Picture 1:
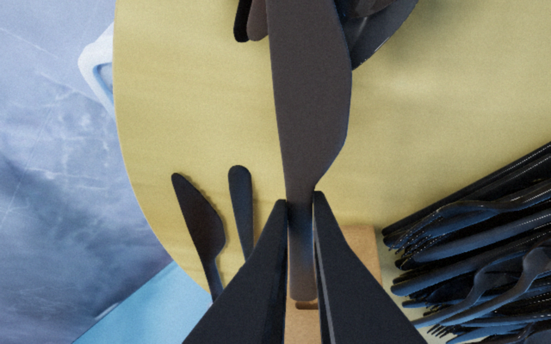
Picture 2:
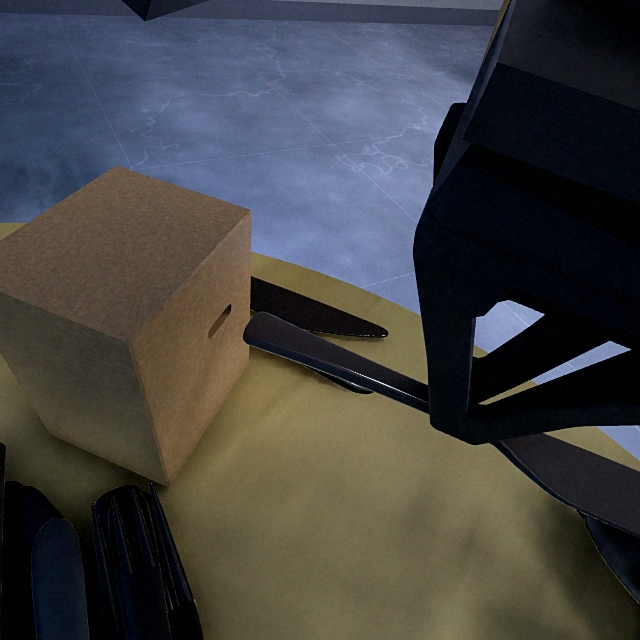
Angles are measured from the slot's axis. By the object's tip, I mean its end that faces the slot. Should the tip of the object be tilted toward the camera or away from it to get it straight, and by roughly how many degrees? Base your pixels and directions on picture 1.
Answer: Away from the camera, 4°
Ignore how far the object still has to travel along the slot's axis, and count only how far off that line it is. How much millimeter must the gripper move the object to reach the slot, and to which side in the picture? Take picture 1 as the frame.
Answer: 2.9 mm to the right
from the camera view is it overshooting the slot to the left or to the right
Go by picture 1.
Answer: to the left
